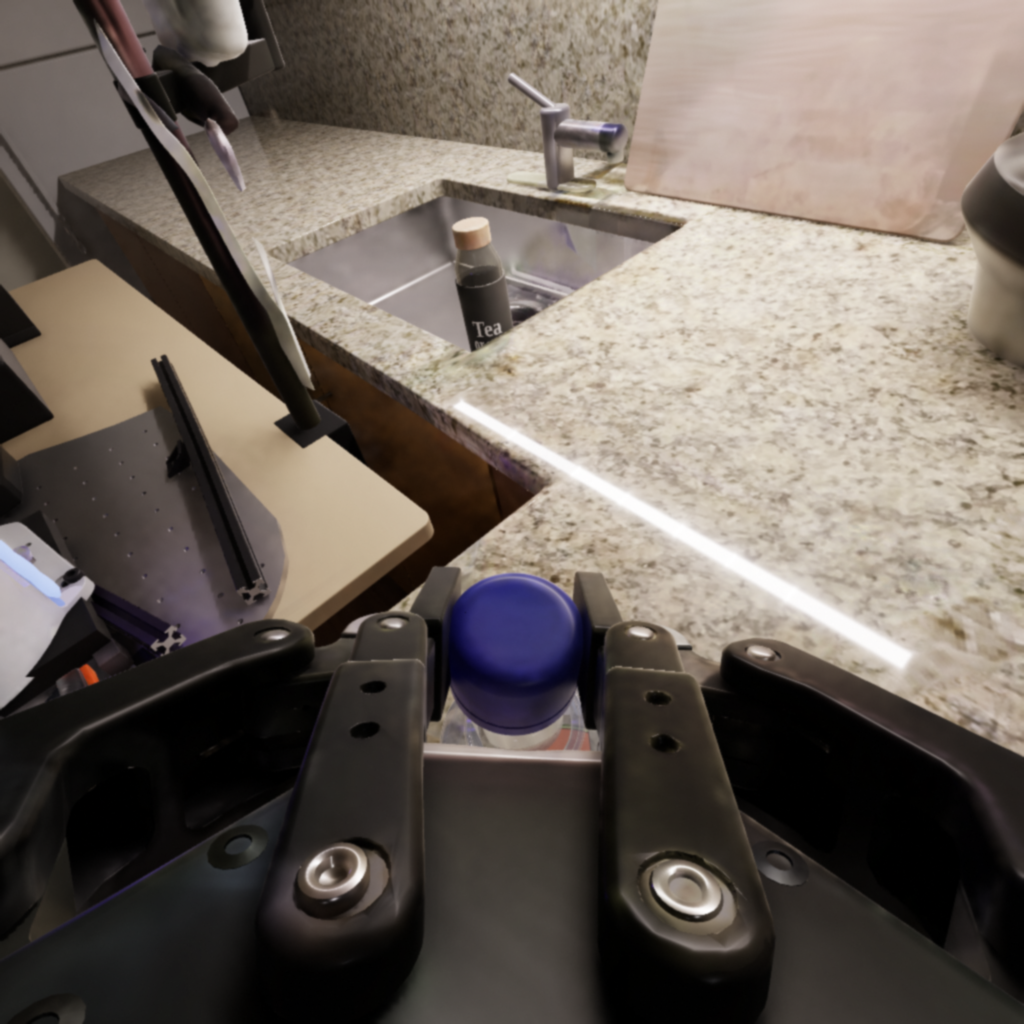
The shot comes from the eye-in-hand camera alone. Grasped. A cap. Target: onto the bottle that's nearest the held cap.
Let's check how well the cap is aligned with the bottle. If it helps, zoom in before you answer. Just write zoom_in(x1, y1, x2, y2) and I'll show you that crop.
zoom_in(390, 590, 610, 810)
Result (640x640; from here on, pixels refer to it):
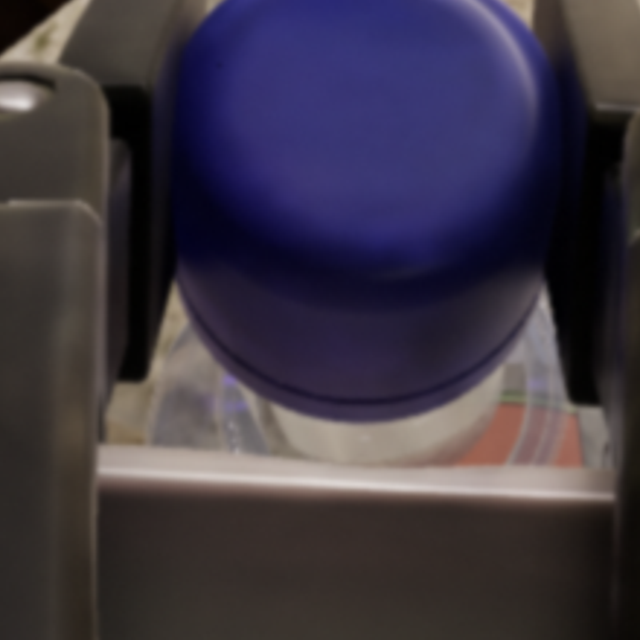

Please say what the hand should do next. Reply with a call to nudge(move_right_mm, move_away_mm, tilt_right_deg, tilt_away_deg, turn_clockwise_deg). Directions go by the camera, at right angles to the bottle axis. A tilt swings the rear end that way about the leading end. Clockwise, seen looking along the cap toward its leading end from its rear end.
nudge(-1.1, -1.9, -9, 3, 0)
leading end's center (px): (359, 238)
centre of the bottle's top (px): (361, 289)
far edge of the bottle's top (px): (322, 164)
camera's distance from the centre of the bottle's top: 14.4 cm
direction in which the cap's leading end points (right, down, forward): [-0.02, 0.68, 0.73]
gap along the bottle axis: 5 mm
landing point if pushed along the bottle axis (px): (367, 265)
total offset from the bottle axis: 2 mm
